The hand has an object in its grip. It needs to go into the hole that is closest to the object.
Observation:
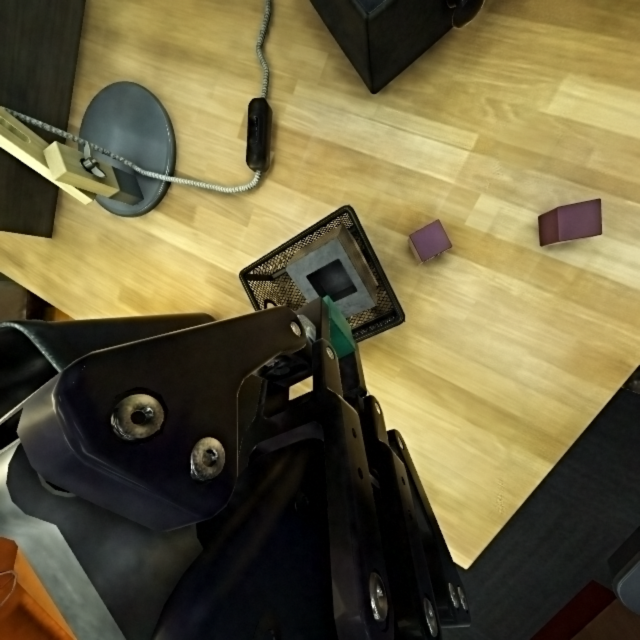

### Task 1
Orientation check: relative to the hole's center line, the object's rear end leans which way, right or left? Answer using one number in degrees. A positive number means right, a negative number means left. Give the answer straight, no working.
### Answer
11
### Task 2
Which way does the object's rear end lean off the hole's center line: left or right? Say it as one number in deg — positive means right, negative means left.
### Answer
11
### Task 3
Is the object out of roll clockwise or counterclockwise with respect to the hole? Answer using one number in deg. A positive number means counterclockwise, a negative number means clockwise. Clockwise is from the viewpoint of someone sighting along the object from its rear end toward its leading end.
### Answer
1
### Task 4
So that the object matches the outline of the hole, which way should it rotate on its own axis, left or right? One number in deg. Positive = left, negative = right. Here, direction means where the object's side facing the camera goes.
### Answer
-1
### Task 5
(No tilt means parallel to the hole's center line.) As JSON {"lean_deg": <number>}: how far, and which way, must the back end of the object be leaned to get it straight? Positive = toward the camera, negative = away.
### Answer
{"lean_deg": -6}
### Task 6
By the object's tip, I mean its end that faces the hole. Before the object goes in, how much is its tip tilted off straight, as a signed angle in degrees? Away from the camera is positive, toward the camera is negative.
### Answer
+6°
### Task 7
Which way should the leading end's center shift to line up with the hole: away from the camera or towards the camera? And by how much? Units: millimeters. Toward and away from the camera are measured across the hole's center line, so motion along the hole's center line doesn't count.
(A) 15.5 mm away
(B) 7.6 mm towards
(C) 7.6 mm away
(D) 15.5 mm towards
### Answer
B
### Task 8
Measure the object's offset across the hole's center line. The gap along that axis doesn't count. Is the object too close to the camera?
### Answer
No.
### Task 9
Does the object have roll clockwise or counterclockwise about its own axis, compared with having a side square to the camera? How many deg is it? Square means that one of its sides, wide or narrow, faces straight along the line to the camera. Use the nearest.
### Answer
30 deg counterclockwise
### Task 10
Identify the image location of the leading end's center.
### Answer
(321, 320)
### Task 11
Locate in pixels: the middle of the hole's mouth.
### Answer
(331, 283)
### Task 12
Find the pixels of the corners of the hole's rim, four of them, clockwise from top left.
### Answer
(305, 276), (338, 258), (358, 291), (325, 306)
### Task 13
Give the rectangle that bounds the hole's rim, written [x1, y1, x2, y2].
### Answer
[305, 258, 358, 306]
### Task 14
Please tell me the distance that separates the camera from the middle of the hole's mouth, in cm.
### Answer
17.4 cm
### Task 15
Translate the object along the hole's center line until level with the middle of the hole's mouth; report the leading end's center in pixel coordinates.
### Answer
(330, 293)
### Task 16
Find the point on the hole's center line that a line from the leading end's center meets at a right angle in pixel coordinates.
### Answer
(323, 310)
